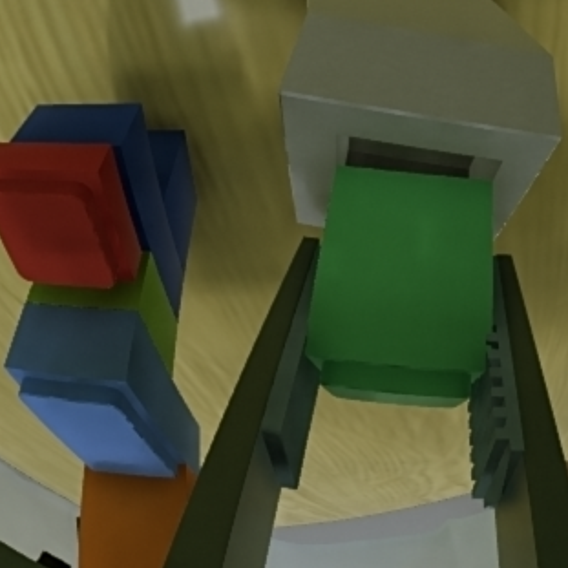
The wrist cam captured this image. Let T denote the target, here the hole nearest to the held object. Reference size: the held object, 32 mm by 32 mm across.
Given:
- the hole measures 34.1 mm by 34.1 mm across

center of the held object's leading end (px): (411, 208)
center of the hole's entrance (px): (409, 189)
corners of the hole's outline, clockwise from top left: (335, 133), (503, 160), (466, 229), (335, 210)
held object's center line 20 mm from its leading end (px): (403, 291)
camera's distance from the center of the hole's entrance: 11.3 cm
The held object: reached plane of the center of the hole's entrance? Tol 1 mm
no
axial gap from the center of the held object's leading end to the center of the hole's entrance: 3.3 mm
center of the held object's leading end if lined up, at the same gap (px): (408, 201)
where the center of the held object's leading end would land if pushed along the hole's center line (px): (412, 196)
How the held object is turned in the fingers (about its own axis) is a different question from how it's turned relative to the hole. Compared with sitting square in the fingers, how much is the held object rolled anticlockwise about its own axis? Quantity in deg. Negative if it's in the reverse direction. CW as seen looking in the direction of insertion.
0
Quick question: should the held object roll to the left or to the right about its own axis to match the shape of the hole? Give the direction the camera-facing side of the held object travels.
right
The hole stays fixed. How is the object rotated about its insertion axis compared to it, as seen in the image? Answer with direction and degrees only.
counterclockwise 5 degrees
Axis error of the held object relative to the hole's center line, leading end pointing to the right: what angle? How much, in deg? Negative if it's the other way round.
-1
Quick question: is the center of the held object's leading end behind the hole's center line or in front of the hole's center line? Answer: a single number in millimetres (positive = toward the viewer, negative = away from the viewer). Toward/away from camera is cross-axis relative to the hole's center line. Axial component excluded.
-3.1
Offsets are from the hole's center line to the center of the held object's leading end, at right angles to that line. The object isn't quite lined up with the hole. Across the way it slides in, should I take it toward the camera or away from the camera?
toward
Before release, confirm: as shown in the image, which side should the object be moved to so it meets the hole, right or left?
Left
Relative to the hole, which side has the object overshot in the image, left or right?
Right
